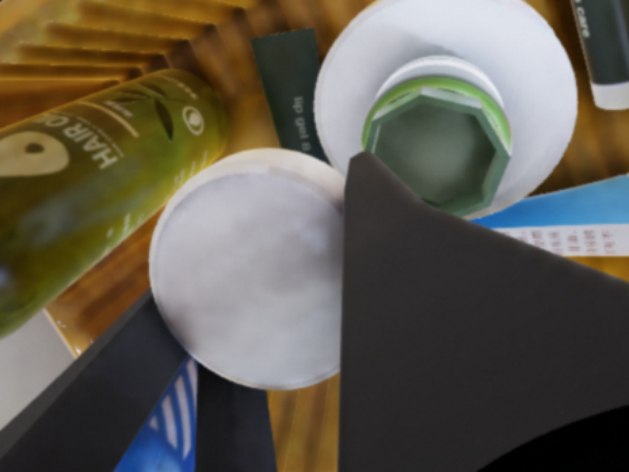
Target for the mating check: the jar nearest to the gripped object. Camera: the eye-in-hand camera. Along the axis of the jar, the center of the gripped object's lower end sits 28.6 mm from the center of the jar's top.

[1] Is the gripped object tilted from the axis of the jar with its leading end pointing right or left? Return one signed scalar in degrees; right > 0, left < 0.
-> -3

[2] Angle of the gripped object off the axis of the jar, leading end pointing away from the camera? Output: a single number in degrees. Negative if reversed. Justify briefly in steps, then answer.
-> If it were straight, the gripped object would be seen about 42° from end-on
It's seen about 26° from end-on
Its rear end leans 42 - 26 = 16° toward the camera, so its leading end points away from the camera
Final answer: 16

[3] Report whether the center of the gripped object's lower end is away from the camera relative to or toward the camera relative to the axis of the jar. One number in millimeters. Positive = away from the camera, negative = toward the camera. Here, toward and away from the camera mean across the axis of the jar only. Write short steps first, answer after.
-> Leading end at x=274, y=253, jar at x=431, y=163
Gap along the axis ≈ 28.6 mm
Pushed straight on, it lands at x=325, y=173
Its miss has a component of 47.8 px away from the camera
Scale that way ≈ 4.6 px/mm
Offset = 47.8 / 4.6 = 10.4 mm
Final answer: 10.4
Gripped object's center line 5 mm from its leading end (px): x=266, y=267
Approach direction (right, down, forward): [0.34, -0.36, 0.87]
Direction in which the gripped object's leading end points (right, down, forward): [0.22, -0.15, 0.97]
